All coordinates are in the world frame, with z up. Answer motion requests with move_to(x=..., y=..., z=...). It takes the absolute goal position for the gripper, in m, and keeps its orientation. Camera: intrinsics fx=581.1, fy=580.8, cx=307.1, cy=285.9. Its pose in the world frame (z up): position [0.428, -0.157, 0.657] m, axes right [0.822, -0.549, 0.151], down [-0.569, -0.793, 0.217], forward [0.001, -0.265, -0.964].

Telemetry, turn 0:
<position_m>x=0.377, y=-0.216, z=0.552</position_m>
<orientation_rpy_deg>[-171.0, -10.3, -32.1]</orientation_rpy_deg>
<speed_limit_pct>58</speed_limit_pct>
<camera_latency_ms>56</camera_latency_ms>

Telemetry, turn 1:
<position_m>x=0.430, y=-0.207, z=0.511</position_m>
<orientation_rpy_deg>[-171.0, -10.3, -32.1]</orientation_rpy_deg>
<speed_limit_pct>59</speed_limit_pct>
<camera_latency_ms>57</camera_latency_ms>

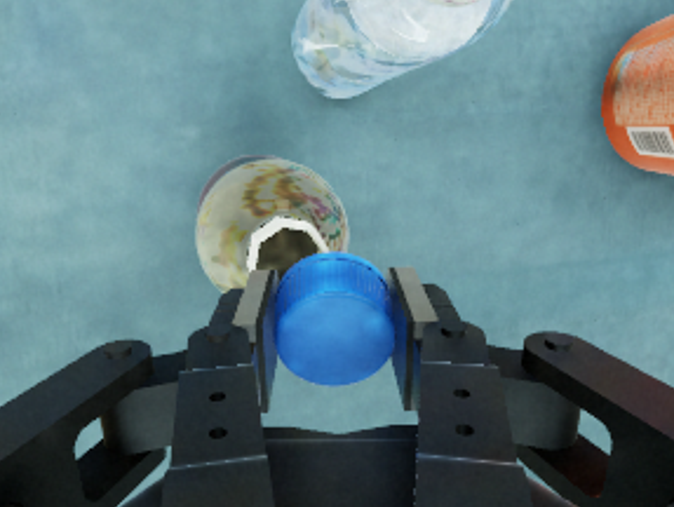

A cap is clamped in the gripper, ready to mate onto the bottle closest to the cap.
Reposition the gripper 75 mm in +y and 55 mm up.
move_to(x=0.430, y=-0.132, z=0.566)
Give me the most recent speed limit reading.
59%
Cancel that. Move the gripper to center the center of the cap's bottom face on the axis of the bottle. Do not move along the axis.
move_to(x=0.427, y=-0.197, z=0.511)
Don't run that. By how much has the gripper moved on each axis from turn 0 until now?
x=0.053, y=0.009, z=-0.041
